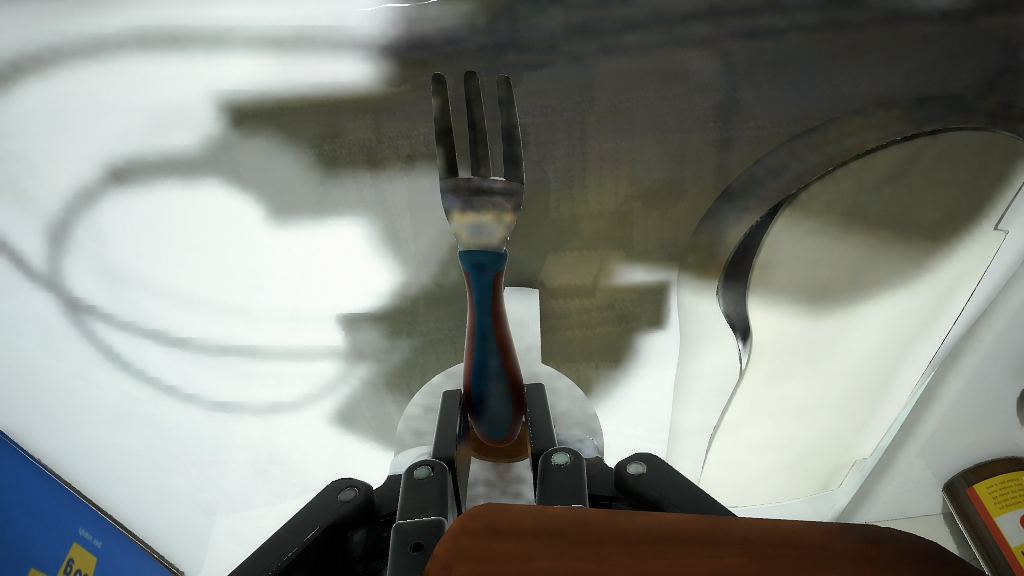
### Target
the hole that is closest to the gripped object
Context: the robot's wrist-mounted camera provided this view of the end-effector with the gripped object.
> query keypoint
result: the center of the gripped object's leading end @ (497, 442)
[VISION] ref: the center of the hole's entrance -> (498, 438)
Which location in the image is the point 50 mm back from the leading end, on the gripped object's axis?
(491, 347)
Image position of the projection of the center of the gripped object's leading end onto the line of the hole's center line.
(498, 434)
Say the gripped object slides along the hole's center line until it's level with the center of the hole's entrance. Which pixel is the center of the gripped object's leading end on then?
(497, 447)
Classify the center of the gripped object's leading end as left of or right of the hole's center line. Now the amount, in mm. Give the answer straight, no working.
Left, 0.5 mm
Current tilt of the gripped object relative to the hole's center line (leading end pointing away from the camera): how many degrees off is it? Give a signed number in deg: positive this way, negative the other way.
-3
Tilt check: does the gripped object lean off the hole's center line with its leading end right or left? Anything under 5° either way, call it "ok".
ok
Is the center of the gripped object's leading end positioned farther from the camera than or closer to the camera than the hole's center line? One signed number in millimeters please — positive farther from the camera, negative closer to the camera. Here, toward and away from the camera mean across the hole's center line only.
-3.3
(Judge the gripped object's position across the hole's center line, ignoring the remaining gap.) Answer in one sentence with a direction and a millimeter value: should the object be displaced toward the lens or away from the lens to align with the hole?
It should be displaced 3.3 mm away from the lens.
